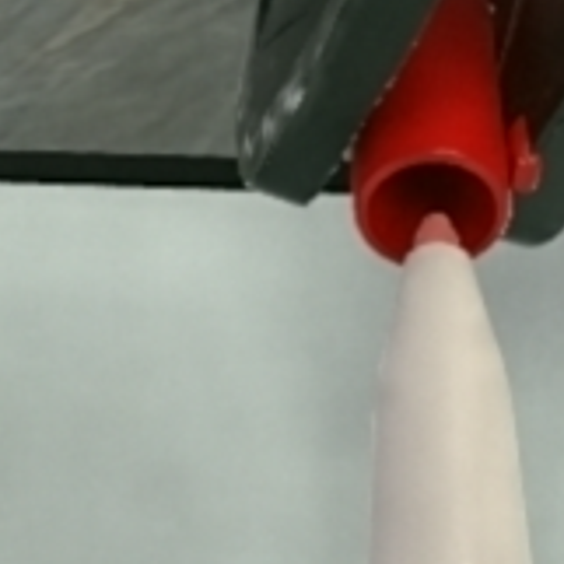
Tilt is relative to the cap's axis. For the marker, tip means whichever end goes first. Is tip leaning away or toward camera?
toward
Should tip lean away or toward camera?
away
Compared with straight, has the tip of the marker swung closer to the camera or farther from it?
closer
